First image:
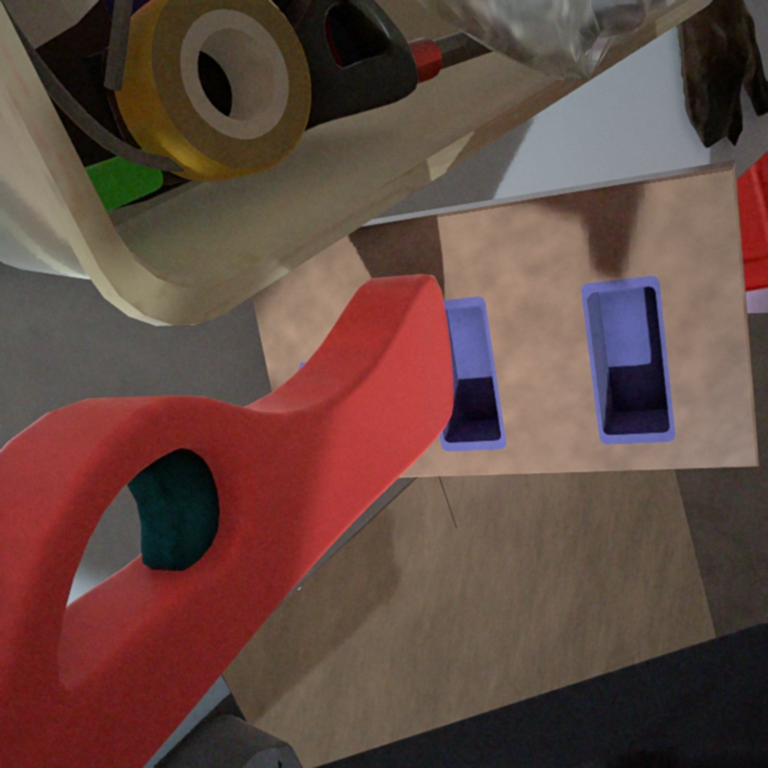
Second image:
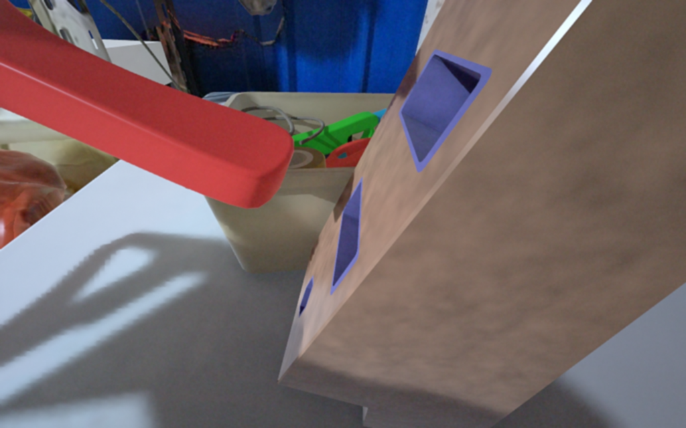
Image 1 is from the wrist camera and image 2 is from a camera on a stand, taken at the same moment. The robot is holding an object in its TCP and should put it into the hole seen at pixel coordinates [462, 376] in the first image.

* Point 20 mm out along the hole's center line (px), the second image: [289, 204]
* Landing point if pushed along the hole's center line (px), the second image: [351, 201]
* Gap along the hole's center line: 26 mm
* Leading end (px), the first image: [421, 343]
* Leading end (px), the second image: [285, 173]
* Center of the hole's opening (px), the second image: [348, 227]
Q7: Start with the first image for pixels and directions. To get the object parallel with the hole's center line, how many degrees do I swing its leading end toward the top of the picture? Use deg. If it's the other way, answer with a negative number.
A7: -0.4
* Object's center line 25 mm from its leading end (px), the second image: [213, 142]
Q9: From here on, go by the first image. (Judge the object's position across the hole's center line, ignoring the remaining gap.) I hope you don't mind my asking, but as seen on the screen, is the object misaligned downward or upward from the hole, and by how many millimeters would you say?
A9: Upward, 15 mm
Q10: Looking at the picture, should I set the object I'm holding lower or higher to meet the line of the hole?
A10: lower
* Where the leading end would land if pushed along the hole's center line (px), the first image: [453, 320]
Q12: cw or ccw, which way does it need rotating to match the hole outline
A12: ccw
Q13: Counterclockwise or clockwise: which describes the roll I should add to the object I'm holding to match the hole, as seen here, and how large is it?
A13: Counterclockwise, 2.8°.
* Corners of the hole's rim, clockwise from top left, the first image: [422, 312], [481, 305], [502, 440], [444, 443]
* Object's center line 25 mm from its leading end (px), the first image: [384, 371]
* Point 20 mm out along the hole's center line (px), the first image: [439, 397]
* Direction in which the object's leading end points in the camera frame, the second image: [0.90, 0.39, 0.21]
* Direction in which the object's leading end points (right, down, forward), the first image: [0.34, -0.28, 0.90]
